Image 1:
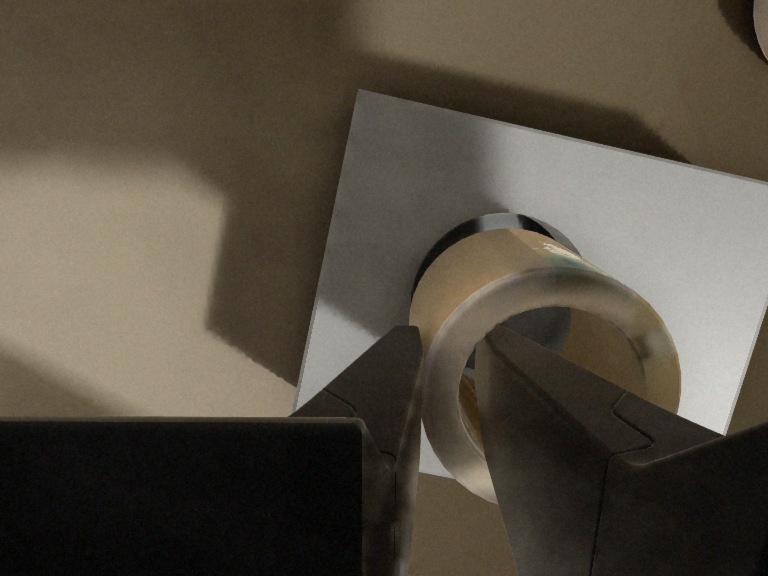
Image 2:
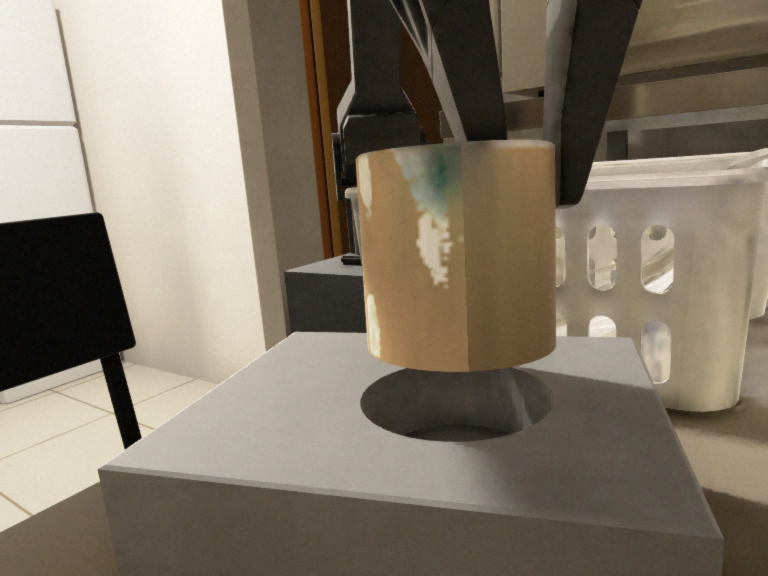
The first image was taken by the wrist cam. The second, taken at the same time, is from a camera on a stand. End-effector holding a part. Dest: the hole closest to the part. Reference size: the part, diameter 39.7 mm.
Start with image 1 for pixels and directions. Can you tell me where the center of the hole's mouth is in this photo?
[502, 304]
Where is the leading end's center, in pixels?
[504, 322]
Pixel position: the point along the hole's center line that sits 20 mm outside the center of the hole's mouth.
[521, 325]
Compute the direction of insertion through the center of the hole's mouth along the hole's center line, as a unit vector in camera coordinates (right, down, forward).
[-0.02, -0.17, 0.98]
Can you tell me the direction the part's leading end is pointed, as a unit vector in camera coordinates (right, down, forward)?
[0.00, -0.23, 0.97]
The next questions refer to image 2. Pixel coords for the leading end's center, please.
[459, 342]
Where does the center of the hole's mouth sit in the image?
[454, 394]
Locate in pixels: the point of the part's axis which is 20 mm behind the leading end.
[456, 250]
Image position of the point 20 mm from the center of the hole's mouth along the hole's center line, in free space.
[450, 306]
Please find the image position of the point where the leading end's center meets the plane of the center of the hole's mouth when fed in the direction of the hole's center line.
[462, 391]
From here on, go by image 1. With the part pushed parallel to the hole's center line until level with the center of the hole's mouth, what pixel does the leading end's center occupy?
[494, 311]
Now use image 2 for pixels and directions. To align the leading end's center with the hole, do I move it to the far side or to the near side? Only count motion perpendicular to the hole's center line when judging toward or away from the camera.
near side
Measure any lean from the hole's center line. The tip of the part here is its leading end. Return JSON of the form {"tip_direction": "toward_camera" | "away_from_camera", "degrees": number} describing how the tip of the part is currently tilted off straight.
{"tip_direction": "toward_camera", "degrees": 3.1}
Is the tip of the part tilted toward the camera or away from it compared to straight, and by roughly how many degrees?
Toward the camera, 3.1°
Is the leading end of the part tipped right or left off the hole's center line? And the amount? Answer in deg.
left, 0.6°
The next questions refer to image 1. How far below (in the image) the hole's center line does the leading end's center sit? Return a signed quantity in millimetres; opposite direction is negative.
1.5
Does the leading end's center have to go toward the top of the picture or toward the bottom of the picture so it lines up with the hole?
up
